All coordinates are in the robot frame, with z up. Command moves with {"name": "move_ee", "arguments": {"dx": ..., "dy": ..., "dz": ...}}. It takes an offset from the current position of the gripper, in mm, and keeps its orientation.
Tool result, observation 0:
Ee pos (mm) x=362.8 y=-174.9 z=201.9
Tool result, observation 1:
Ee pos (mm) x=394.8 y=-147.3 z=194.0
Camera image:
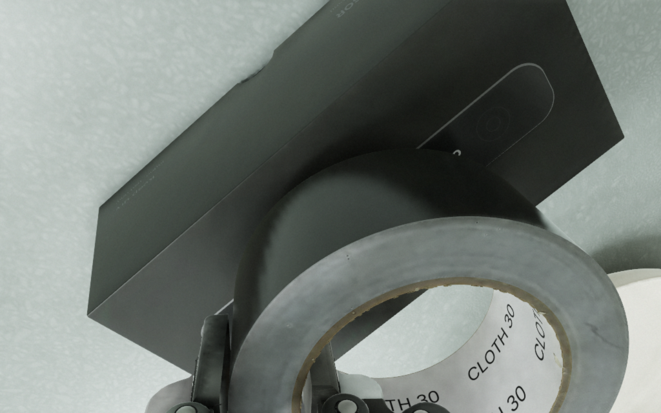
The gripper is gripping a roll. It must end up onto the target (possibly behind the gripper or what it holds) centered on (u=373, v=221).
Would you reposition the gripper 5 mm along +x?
{"name": "move_ee", "arguments": {"dx": 5.0, "dy": 0.0, "dz": 0.0}}
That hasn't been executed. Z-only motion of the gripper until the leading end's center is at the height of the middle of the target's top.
{"name": "move_ee", "arguments": {"dx": 0.0, "dy": 0.0, "dz": -25.9}}
